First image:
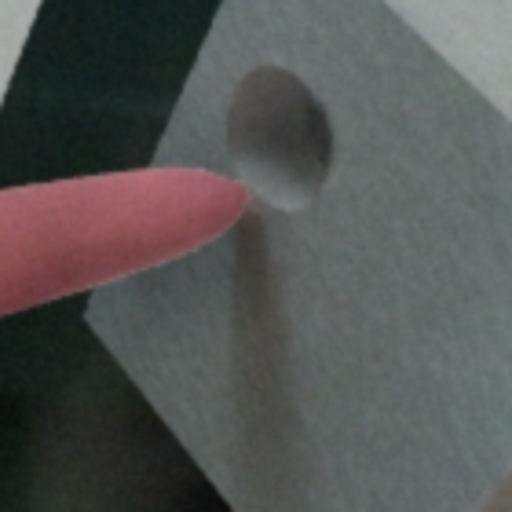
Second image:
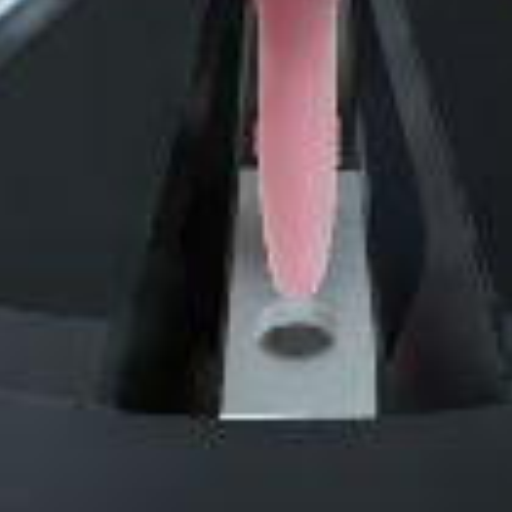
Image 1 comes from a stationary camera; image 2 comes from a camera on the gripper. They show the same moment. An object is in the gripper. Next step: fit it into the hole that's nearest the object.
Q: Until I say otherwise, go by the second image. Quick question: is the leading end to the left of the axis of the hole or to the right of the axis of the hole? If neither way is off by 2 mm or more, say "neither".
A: neither

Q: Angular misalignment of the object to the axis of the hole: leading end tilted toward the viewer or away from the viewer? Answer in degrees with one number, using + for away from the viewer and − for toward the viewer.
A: -3.1

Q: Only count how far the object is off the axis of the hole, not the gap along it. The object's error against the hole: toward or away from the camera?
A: Away

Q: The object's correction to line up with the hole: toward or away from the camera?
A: Toward
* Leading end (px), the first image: [240, 194]
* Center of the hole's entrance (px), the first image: [277, 137]
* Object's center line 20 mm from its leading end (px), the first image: [78, 234]
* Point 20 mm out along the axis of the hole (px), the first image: [117, 164]
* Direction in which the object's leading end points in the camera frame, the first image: [0.79, -0.23, 0.57]
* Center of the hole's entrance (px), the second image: [296, 328]
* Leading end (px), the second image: [298, 294]
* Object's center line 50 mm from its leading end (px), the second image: [296, 132]
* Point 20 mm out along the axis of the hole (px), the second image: [295, 281]
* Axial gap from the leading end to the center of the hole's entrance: 1 mm
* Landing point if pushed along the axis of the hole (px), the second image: [298, 297]
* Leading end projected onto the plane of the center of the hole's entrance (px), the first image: [250, 192]
